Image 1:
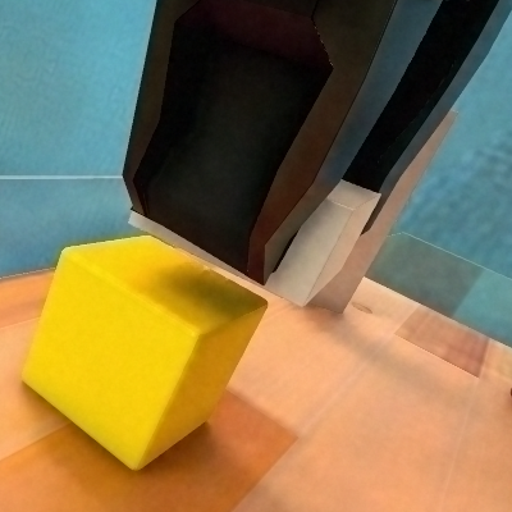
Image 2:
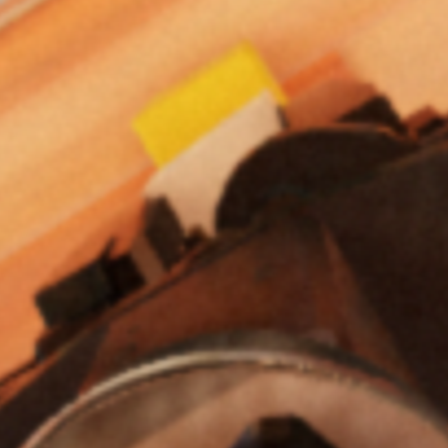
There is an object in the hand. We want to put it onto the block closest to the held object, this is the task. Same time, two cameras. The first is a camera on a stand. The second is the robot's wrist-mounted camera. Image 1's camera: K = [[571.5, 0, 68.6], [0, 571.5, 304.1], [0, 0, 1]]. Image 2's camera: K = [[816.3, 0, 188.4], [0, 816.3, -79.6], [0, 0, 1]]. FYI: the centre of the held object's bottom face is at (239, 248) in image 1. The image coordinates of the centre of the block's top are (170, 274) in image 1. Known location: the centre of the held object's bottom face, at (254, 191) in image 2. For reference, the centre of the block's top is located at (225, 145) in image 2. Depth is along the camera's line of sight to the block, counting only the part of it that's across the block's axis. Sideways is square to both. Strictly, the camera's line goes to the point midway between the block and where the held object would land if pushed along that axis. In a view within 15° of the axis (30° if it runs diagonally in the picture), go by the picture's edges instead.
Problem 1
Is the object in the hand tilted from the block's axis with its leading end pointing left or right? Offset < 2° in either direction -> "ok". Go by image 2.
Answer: ok
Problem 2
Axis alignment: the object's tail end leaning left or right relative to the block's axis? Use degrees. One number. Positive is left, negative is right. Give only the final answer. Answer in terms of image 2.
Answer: 1
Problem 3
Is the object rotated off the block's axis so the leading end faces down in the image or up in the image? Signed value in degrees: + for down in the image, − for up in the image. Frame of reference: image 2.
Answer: 0
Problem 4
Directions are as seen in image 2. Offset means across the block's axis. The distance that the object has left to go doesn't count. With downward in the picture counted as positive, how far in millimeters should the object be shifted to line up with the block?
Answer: -6.9 mm
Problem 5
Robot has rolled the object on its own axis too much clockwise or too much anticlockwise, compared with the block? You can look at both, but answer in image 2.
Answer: anticlockwise
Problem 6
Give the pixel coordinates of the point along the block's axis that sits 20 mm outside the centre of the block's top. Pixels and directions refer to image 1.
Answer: (215, 168)
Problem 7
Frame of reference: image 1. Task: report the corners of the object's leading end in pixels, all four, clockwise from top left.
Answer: (126, 223), (196, 207), (340, 271), (302, 308)
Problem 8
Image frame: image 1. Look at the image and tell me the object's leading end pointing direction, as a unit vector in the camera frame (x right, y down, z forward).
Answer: [-0.27, 0.86, 0.43]
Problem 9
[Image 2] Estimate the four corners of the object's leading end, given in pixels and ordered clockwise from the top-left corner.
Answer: (152, 175), (267, 86), (359, 208), (242, 297)
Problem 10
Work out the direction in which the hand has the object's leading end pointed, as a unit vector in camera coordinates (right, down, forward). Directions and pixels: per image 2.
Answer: [0.10, 0.08, 0.99]
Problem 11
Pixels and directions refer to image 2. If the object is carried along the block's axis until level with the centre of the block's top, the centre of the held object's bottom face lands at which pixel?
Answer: (254, 179)
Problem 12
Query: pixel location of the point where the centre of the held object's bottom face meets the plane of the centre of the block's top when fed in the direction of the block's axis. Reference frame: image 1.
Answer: (216, 297)
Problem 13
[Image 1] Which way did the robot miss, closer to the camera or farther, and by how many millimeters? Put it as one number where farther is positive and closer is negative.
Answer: -2.0 mm
